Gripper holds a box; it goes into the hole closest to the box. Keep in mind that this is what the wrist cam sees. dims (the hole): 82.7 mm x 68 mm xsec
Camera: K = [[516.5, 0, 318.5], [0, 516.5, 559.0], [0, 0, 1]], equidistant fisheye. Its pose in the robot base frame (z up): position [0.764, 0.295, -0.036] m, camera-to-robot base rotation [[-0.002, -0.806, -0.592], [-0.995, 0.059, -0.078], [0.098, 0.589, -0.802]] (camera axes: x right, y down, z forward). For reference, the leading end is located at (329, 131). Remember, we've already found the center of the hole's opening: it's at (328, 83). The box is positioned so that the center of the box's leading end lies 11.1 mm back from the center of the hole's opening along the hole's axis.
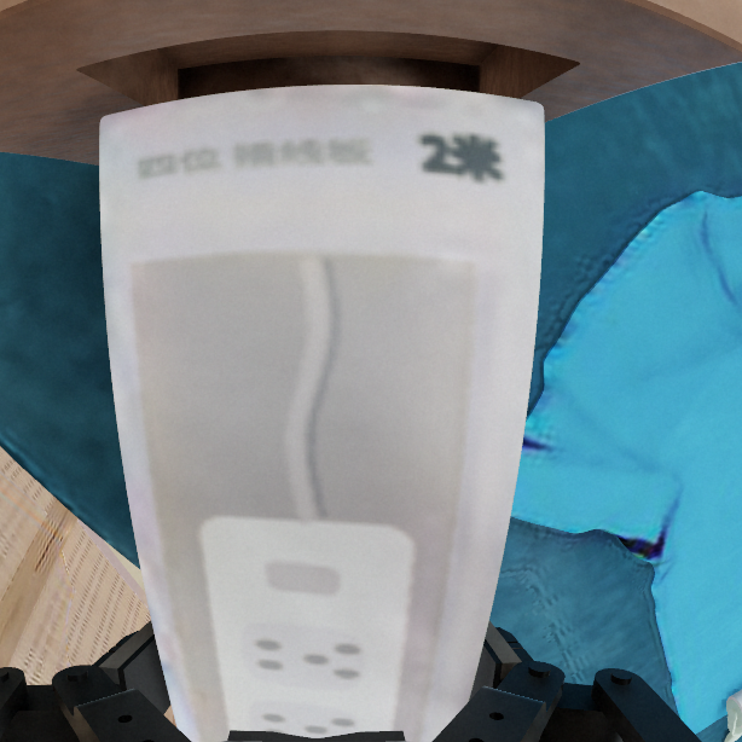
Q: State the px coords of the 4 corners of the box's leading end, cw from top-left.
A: (97, 114), (545, 99), (481, 171), (206, 171)

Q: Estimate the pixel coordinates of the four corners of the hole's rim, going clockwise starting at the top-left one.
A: (73, 69), (583, 63), (478, 123), (180, 126)

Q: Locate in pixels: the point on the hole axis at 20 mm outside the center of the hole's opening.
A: (330, 165)

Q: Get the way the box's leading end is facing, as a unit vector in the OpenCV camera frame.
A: [0.01, -0.87, -0.50]

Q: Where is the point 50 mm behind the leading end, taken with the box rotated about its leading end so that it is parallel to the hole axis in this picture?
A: (332, 335)

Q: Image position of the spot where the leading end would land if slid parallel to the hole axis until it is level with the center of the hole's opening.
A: (328, 88)

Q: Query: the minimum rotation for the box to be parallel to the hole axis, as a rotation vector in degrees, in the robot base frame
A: [0, -6, 2]

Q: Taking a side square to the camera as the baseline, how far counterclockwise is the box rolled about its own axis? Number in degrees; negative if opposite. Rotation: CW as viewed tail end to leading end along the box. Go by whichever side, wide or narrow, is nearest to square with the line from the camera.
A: 6.0

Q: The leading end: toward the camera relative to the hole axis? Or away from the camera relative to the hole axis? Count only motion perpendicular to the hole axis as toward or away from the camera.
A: away

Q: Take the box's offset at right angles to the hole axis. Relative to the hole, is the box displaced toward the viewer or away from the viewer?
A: Away from the viewer

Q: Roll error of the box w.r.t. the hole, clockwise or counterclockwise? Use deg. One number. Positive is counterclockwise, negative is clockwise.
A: 5.6

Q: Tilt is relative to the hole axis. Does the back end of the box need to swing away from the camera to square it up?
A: Yes

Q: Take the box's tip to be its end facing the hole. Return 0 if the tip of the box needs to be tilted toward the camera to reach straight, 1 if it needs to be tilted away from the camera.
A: 0

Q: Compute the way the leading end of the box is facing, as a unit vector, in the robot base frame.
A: [0.99, -0.02, -0.11]

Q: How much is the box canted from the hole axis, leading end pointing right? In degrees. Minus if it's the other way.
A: 1.3

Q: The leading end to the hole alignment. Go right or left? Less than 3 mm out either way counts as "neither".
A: neither

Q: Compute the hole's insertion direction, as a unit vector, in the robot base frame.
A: [1.00, 0.02, 0.00]

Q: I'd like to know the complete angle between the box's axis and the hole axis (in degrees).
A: 6.5°
